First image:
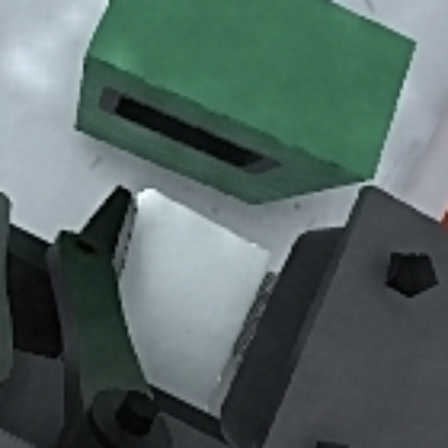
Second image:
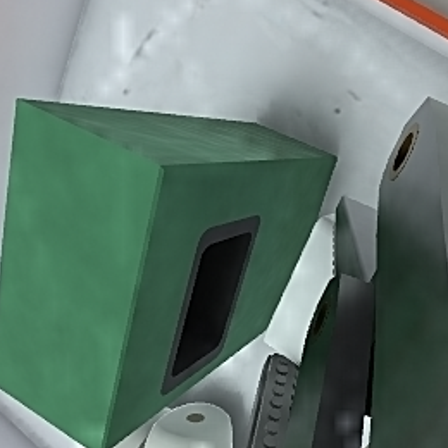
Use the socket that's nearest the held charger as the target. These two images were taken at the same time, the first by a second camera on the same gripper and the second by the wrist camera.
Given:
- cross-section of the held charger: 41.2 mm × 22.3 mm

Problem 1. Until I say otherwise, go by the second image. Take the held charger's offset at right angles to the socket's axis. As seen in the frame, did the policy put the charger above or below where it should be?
Above
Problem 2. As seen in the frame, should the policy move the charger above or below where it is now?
Below
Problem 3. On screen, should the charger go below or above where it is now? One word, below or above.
below
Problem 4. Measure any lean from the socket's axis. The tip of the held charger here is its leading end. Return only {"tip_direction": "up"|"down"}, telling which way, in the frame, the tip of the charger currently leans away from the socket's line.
{"tip_direction": "up"}
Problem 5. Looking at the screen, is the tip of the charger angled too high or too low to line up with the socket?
Too high
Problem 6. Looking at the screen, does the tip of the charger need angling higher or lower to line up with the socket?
Lower
